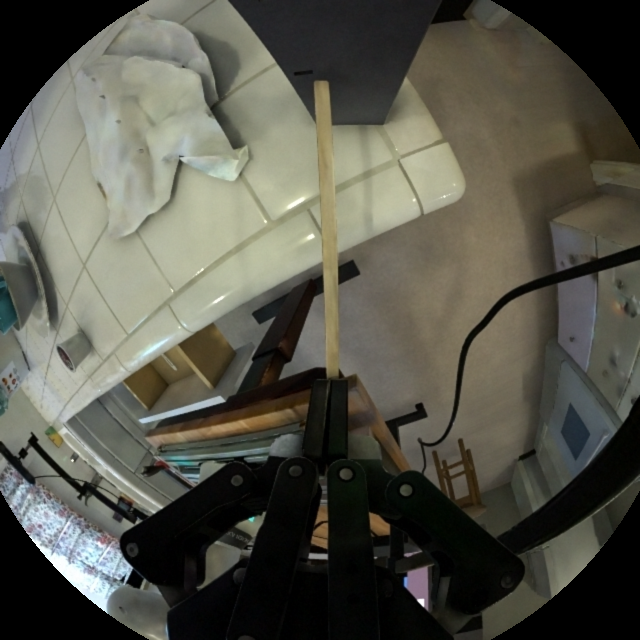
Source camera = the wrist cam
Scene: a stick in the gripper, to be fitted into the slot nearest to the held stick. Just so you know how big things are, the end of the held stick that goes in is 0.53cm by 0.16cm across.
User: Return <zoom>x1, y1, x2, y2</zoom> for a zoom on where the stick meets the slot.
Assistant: <zoom>260, 50, 370, 160</zoom>
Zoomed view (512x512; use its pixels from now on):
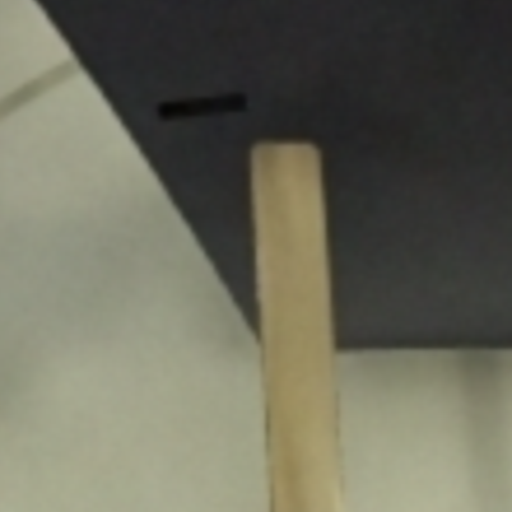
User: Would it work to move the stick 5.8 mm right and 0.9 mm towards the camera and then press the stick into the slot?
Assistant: Not yet. That move goes the wrong way. Swing the stick's back end 4.0 degrees away from the camera, pivoting on its leading end. Twist it 14.5 degrees counterclockwise, as seen from its back end. Shift the stick 5.8 mm left and 0.9 mm towards the camera. Then slide it straight in.
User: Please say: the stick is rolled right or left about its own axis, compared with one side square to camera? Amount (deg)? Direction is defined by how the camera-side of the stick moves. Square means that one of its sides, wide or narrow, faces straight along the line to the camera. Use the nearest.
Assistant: Can't tell exactly from this view: somewhere between 17.0 degrees left and 14.0 degrees right. I'd look again from closer, or from another side.
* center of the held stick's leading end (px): (284, 146)
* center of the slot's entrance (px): (203, 106)
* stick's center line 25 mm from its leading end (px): (298, 426)
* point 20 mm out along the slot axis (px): (215, 326)
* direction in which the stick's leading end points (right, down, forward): [-0.04, -0.91, -0.42]
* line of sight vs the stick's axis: 59.9 degrees
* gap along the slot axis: 3.8 mm
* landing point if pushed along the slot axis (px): (282, 107)
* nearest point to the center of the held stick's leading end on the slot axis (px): (205, 146)
